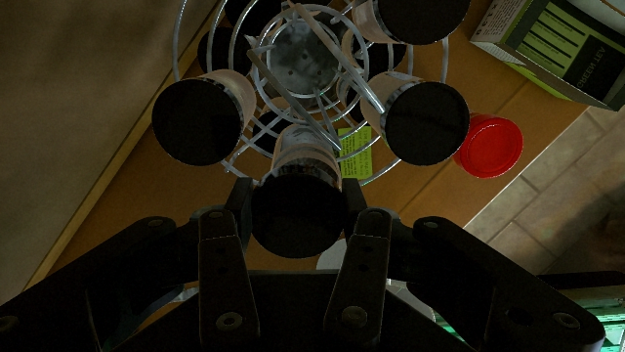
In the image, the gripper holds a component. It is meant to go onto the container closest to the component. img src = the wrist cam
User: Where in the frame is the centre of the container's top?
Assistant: [305, 183]
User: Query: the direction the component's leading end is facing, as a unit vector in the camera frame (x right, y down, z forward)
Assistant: [-0.03, -0.40, 0.91]
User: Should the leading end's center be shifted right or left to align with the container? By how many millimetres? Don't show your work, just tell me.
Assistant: Right, 4.7 mm
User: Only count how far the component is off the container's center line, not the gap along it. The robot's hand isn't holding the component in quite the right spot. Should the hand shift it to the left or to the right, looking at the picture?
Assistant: It should shift it to the right.
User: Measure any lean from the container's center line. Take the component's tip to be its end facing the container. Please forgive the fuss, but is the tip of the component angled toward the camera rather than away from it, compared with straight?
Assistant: Yes
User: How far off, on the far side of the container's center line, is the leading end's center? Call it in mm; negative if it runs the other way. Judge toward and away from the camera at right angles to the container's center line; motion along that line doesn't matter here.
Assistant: -3.2
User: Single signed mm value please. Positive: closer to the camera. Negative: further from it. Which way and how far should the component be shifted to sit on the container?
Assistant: -3.2
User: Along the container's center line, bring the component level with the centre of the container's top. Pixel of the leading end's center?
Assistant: [296, 178]
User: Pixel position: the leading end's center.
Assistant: [297, 206]
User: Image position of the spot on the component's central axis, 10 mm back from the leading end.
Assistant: [297, 216]
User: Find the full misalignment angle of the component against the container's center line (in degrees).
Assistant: 4 degrees
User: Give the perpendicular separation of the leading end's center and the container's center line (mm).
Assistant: 5.7 mm
